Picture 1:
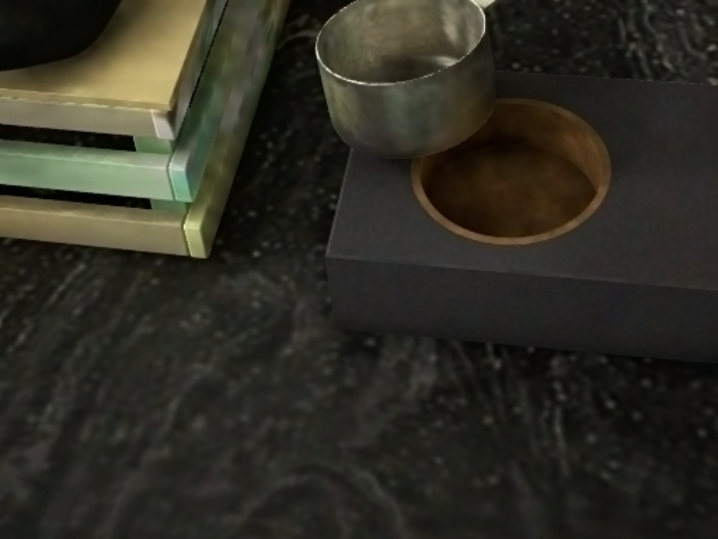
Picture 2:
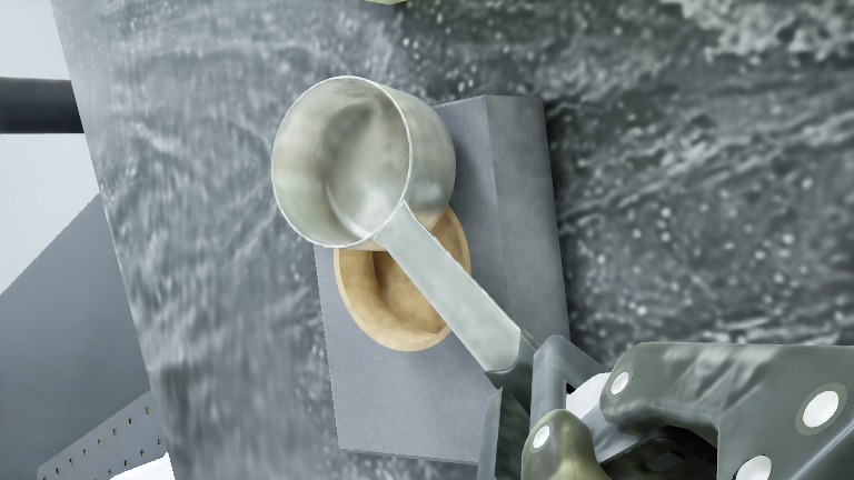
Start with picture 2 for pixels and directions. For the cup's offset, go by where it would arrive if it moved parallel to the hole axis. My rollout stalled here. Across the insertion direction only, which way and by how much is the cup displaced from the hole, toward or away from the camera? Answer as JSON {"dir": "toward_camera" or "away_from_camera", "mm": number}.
{"dir": "toward_camera", "mm": 8.9}

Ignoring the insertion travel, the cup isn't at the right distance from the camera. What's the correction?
Move it farther from the camera.

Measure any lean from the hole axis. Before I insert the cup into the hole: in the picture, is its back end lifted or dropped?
Lifted

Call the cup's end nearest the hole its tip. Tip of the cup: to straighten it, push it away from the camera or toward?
Toward

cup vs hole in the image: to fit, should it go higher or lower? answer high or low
low

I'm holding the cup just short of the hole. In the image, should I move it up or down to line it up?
down
